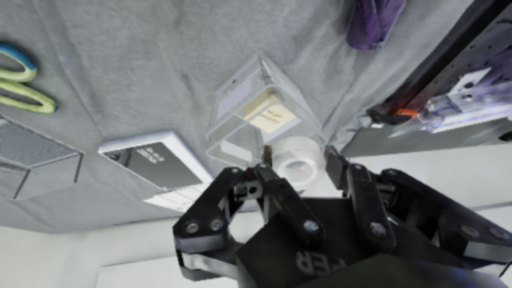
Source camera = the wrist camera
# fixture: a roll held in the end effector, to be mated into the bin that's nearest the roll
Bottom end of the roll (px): (294, 158)
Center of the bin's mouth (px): (268, 148)
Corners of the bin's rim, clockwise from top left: (204, 154), (277, 101), (328, 142), (264, 174)
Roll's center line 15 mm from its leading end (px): (296, 168)
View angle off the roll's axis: 42 degrees
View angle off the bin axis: 59 degrees
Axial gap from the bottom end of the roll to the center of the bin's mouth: 18.9 mm
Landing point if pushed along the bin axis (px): (289, 142)
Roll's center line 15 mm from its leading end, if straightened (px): (298, 172)

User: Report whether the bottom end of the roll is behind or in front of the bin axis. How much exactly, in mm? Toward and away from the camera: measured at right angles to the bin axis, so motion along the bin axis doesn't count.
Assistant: In front, 1.0 mm

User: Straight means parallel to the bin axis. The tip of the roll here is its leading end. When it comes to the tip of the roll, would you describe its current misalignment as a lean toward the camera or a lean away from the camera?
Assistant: Away

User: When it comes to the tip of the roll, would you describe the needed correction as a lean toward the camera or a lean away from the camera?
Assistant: Toward
